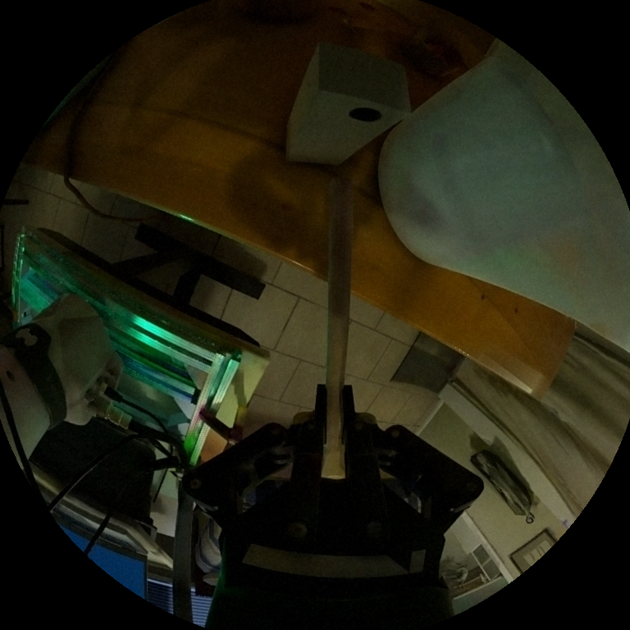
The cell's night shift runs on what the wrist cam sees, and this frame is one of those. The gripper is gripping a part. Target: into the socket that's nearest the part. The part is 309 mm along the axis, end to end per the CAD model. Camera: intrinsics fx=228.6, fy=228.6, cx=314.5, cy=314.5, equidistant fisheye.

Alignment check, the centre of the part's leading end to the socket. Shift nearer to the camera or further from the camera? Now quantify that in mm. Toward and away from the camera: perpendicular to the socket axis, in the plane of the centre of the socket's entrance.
Nearer, 13.9 mm
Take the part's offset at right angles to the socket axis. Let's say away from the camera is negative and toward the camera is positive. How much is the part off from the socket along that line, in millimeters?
-13.9 mm
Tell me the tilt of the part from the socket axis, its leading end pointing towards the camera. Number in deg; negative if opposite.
0
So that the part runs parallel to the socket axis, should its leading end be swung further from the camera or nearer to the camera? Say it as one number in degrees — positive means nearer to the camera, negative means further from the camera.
0
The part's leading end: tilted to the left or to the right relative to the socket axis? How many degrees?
Left, 1°
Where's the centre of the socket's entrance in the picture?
[365, 115]
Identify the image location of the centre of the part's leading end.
[341, 177]
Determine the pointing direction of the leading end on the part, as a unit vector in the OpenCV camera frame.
[0.00, -0.95, -0.32]
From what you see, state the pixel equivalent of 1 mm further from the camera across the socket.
1.0
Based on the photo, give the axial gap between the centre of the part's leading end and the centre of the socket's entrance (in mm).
31.5 mm
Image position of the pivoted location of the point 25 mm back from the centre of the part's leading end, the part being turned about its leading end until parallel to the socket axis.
[340, 223]
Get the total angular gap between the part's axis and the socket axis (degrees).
1°
